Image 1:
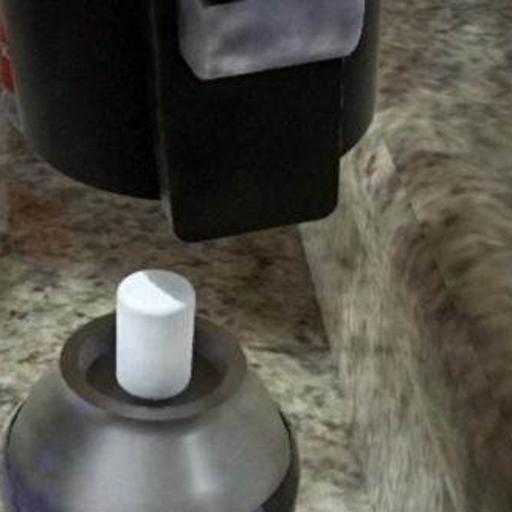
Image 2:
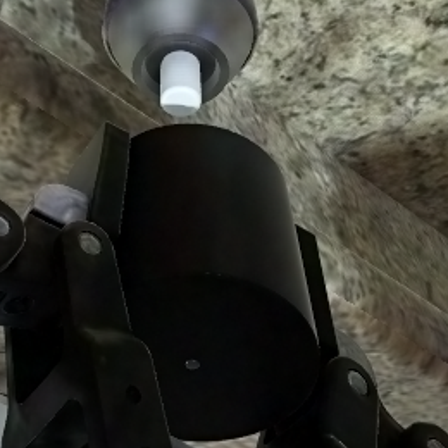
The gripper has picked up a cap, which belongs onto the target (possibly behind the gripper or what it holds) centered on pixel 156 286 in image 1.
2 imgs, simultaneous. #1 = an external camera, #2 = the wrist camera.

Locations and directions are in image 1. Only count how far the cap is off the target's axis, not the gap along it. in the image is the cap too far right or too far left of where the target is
too far right
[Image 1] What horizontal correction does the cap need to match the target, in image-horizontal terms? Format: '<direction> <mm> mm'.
left 4.9 mm
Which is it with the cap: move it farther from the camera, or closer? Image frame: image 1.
Move it closer to the camera, 8.6 mm.
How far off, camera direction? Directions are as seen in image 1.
8.6 mm too far from the camera.
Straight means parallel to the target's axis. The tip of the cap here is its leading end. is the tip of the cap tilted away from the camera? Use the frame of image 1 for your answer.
yes
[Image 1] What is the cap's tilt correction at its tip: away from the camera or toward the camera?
The tip needs 7° toward the camera.
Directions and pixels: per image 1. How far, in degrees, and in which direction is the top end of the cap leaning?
6° to the left
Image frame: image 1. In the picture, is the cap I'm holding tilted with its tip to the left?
No
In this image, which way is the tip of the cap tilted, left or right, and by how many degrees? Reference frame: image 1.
Right, 6 degrees
